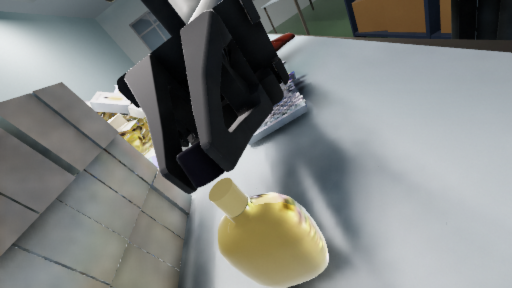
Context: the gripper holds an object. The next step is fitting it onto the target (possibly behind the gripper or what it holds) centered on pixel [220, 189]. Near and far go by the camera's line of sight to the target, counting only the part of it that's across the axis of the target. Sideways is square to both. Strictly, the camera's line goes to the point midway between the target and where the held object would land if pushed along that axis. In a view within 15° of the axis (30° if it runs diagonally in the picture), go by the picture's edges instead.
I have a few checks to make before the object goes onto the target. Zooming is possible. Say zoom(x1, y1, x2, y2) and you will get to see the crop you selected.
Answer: zoom(160, 120, 260, 220)
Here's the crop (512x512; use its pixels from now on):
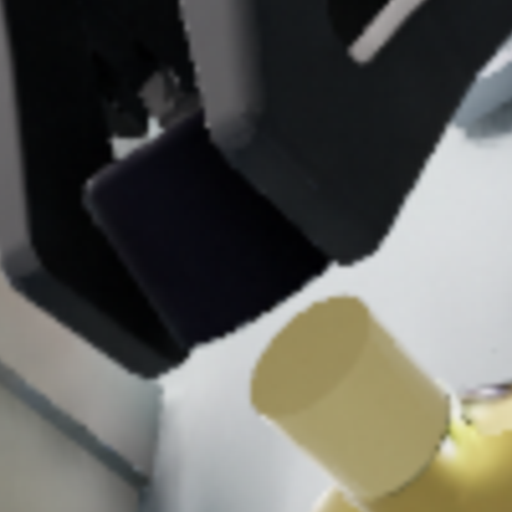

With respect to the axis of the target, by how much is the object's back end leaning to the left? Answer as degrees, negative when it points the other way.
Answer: -11

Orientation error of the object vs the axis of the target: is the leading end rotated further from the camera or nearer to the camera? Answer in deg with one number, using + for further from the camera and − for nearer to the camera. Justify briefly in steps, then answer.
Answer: If it were straight, the object would be seen about 61° from end-on
It's seen about 82° from end-on
Its back end leans 82 - 61 = 21° further from the camera, so its leading end points nearer to the camera
Answer: -21

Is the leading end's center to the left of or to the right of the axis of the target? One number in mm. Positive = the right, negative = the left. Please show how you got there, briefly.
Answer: Leading end at (274, 293), target at (309, 353)
Gap along the axis ≈ 6.7 mm
Pushed straight on, it lands at (327, 347)
Its miss has a component of 16.7 px to the right
Scale that way ≈ 13.41 px/mm
Offset = 16.7 / 13.41 = 1.2 mm
Answer: 1.2

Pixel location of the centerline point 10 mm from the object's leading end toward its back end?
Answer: (199, 179)

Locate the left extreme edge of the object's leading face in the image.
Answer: (183, 354)

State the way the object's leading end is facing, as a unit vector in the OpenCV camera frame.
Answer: [0.52, 0.85, 0.11]
